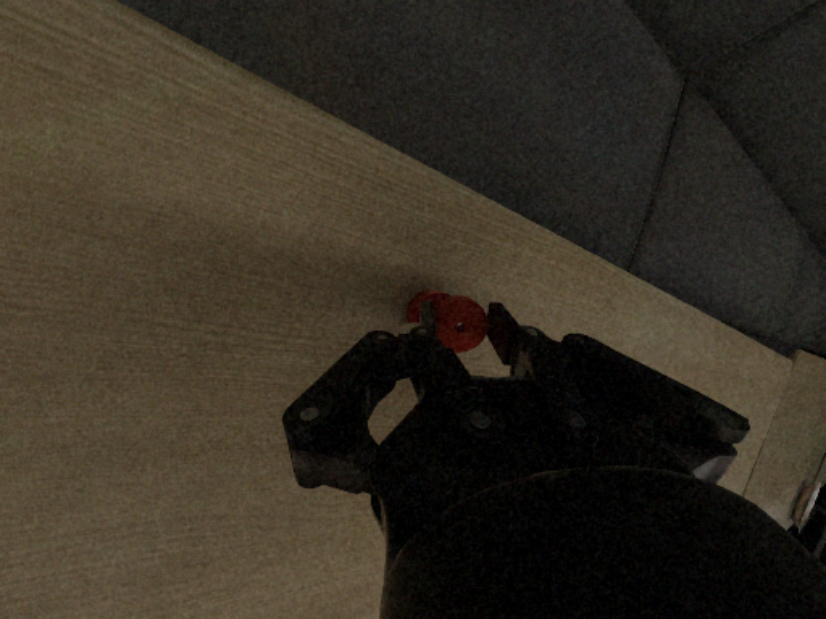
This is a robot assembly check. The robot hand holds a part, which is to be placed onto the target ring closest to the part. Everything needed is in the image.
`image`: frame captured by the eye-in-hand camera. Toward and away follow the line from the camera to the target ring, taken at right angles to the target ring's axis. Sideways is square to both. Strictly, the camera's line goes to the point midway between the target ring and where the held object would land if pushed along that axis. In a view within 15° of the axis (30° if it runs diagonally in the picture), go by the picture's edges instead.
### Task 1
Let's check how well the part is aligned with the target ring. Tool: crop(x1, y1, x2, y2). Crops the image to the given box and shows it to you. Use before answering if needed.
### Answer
crop(380, 260, 550, 430)
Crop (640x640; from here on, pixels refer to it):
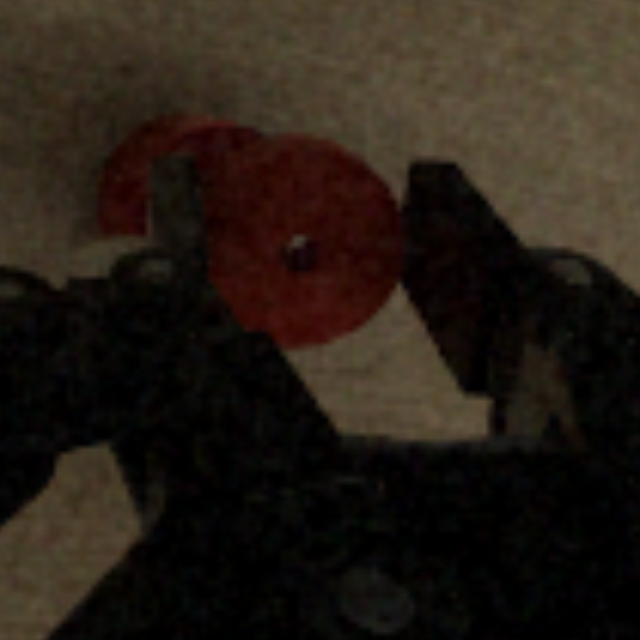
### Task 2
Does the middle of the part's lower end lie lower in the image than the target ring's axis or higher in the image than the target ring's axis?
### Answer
higher
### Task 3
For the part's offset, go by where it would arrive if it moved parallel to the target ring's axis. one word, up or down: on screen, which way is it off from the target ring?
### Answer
up
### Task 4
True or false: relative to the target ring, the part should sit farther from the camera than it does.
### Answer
False
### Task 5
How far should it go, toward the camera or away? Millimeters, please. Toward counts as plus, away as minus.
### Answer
+2 mm
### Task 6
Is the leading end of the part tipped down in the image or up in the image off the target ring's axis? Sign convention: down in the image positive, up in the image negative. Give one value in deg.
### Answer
-17
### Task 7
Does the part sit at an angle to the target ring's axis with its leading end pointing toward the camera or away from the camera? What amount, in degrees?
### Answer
away, 19 deg
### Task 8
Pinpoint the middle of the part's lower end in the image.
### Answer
(288, 232)
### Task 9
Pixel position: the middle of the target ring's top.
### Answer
(219, 218)
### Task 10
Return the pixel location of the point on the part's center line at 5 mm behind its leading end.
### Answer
(293, 243)
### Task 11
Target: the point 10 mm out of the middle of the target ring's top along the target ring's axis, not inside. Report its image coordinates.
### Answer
(248, 230)
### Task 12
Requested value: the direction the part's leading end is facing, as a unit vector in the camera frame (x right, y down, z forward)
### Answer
[-0.03, -0.34, 0.94]
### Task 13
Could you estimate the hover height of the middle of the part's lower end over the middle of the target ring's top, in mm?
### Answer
18 mm
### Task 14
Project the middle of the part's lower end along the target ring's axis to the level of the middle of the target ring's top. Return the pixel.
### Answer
(233, 210)
